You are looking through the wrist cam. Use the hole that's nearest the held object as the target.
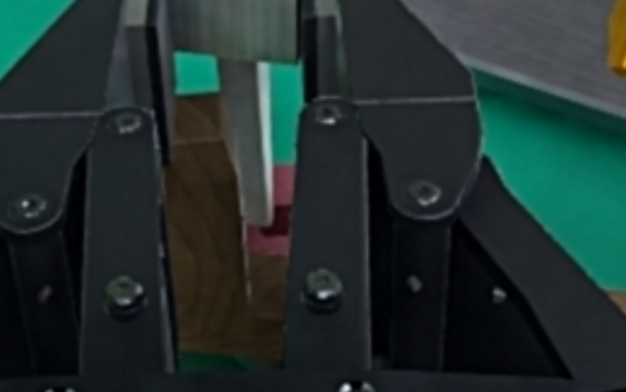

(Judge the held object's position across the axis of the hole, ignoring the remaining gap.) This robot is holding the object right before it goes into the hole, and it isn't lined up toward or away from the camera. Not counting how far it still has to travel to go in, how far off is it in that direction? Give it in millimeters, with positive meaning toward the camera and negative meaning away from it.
+5.2 mm

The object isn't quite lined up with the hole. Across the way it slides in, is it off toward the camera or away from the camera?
toward

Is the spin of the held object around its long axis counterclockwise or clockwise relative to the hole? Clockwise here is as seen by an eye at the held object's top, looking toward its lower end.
Clockwise

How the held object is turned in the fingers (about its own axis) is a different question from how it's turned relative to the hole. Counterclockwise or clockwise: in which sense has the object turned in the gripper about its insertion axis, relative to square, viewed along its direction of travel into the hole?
Clockwise

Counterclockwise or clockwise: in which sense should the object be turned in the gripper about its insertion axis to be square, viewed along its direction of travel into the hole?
Counterclockwise

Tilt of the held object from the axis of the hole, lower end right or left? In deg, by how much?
0°

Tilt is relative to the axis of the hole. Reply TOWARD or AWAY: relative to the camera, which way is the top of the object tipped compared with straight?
TOWARD

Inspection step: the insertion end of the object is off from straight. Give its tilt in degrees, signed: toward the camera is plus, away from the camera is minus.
-10°

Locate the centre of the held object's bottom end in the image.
(254, 219)

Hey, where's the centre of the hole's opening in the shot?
(283, 220)

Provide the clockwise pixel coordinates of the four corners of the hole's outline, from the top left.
(258, 206), (307, 203), (309, 234), (260, 237)

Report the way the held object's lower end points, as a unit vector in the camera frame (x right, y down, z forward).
[0.08, 0.57, 0.81]

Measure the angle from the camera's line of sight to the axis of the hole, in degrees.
36°

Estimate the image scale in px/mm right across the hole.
5.0

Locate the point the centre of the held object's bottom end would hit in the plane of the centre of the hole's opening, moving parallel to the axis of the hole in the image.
(256, 243)

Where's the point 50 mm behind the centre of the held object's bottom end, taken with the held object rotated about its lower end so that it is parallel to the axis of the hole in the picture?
(240, 41)
